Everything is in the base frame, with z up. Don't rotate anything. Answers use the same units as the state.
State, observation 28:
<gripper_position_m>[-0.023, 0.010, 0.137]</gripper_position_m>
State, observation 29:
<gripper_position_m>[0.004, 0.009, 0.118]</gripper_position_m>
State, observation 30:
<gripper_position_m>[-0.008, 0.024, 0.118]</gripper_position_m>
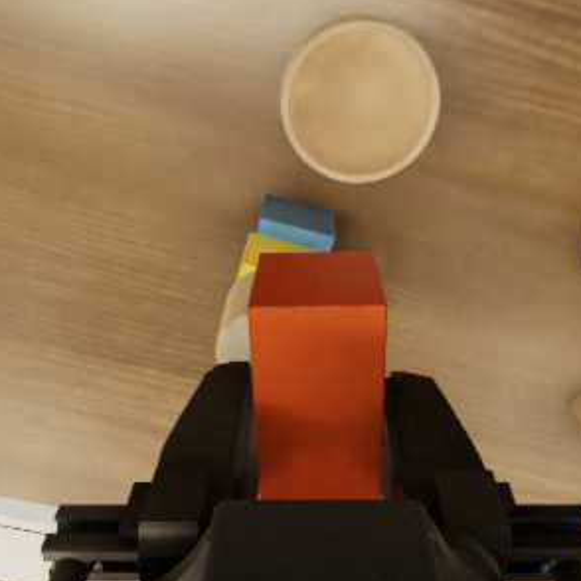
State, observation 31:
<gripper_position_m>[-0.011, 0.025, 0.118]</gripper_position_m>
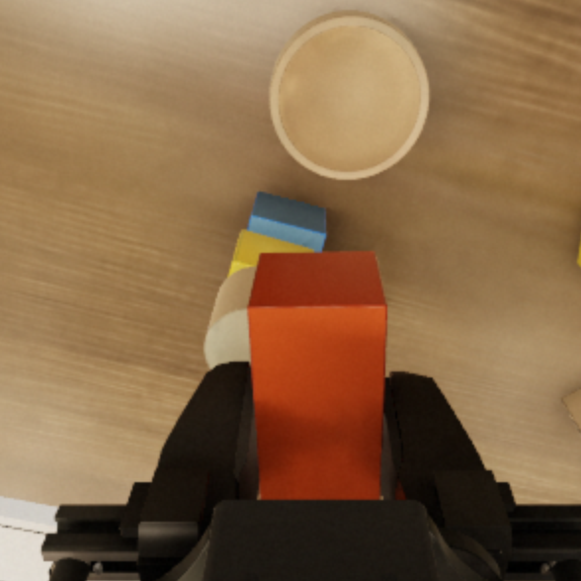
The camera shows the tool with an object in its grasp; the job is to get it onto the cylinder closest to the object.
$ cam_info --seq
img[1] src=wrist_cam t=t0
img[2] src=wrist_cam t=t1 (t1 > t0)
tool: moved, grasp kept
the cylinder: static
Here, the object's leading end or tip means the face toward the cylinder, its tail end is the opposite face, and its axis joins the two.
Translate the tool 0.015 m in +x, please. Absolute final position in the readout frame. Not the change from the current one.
[0.004, 0.025, 0.118]
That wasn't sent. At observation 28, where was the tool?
[-0.023, 0.010, 0.137]
